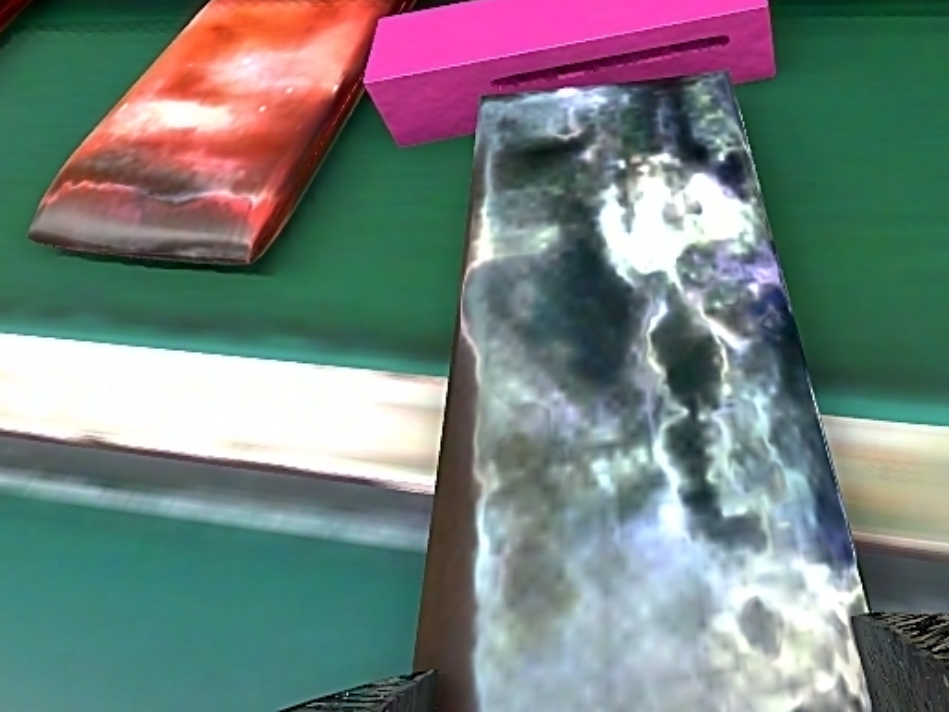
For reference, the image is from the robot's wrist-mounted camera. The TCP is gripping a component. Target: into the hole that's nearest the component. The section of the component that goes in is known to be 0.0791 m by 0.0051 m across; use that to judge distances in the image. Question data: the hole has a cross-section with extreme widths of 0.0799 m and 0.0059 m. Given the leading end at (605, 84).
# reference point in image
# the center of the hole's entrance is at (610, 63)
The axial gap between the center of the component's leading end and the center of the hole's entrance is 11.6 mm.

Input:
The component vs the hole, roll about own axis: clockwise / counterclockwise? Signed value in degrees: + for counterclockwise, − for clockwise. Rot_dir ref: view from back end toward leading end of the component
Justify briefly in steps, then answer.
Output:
Across its leading end, its midline runs from (480, 97) to (728, 71)
Matched to the hole, that would run from (484, 107) to (728, 59)
So it's rolled about 7° clockwise
=> -7
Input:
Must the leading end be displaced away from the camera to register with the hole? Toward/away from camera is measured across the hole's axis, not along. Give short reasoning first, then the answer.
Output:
Leading end at (605, 84), hole at (610, 63)
Gap along the axis ≈ 11.6 mm
Pushed straight in, it lands at (604, 59)
Its miss has a component of 4.2 px towards the camera
Scale that way ≈ 2.25 px/mm
Offset = 4.2 / 2.25 = 1.9 mm
=> yes
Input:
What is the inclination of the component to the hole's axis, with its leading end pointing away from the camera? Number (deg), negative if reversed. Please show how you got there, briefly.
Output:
If it were straight, the component would be seen about 44° from end-on
It's seen about 41° from end-on
Its back end leans 44 - 41 = 3° towards the camera, so its leading end points away from the camera
=> 3
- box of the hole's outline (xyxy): [491, 37, 729, 88]
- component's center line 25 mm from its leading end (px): (609, 140)
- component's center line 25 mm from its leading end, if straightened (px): (609, 143)
